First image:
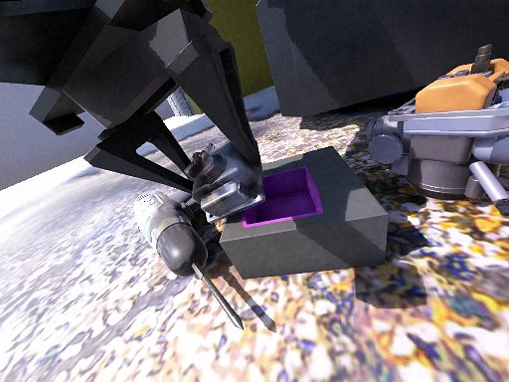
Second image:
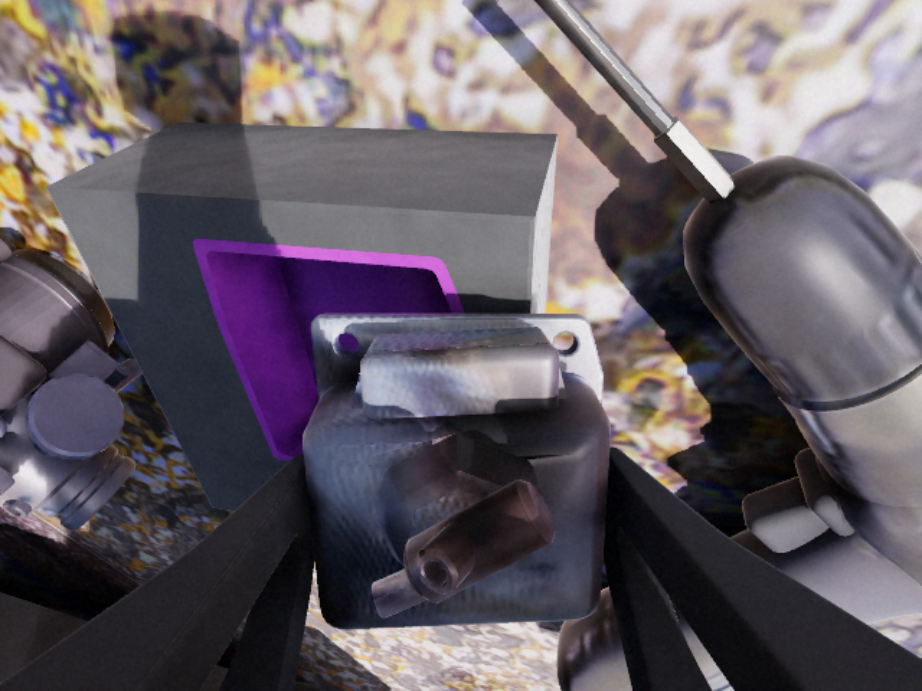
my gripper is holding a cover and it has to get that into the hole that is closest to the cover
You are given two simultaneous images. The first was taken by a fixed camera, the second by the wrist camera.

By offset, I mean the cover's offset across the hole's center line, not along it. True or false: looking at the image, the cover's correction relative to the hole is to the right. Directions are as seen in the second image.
False
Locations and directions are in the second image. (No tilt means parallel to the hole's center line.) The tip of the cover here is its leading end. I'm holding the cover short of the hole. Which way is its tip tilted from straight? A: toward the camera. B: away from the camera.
B
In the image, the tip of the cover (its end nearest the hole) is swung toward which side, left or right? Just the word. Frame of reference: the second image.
left
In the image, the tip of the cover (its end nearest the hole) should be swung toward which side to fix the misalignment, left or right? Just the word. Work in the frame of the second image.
right
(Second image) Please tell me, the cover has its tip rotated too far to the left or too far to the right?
Too far to the left.
